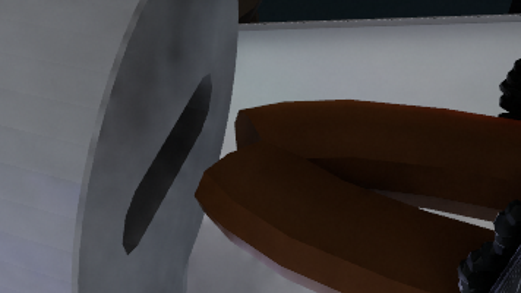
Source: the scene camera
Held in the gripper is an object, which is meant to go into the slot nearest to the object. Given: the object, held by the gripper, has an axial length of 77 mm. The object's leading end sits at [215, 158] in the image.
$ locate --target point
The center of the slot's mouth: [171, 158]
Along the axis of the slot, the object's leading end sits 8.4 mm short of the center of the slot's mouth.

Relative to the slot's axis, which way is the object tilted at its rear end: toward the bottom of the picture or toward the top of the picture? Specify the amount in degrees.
down, 0.7 deg
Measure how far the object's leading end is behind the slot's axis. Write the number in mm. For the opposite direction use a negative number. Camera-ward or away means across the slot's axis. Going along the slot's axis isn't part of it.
-9.0
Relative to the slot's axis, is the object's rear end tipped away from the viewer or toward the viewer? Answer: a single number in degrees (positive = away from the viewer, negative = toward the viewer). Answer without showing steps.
-1.2
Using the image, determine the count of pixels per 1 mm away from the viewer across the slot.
1.8
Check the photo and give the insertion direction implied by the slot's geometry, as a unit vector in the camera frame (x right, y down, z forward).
[-0.89, -0.24, 0.40]
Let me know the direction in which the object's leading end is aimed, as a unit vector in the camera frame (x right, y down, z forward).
[-0.88, -0.25, 0.42]
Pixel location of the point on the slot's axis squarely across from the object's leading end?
[225, 171]
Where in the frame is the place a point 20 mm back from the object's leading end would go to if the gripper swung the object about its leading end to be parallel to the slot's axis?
[368, 193]
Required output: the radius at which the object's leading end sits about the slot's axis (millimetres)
9.1 mm
